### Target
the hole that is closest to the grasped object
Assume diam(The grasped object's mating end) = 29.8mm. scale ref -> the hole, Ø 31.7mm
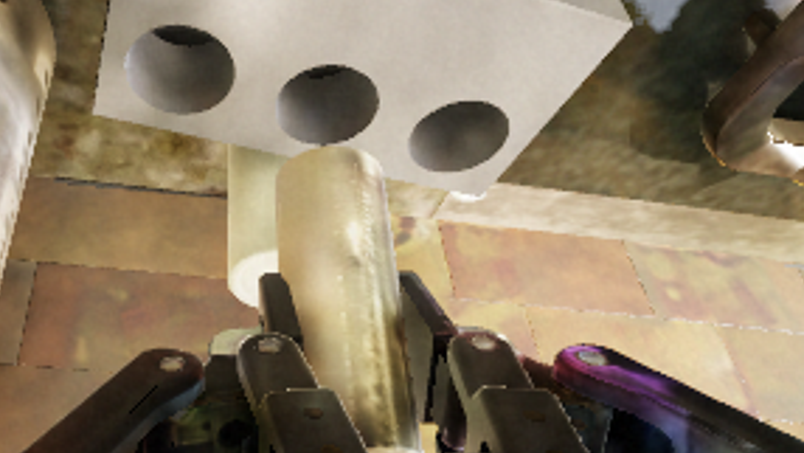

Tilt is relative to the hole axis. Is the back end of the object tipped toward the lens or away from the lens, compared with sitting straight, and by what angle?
Away from the lens, 4.4°

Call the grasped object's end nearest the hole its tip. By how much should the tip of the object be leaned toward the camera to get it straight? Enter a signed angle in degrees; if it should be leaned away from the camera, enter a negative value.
-4.4°

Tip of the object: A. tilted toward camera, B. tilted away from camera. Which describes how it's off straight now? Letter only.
A

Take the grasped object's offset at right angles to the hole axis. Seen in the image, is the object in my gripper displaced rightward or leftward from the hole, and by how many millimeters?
Leftward, 1.7 mm

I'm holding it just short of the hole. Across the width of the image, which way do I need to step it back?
To the right.

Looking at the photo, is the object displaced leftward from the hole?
Yes

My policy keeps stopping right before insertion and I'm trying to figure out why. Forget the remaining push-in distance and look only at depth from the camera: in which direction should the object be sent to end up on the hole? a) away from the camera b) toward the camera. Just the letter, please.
a

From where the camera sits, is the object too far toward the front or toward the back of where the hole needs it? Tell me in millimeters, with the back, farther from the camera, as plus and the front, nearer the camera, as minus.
-2.2 mm
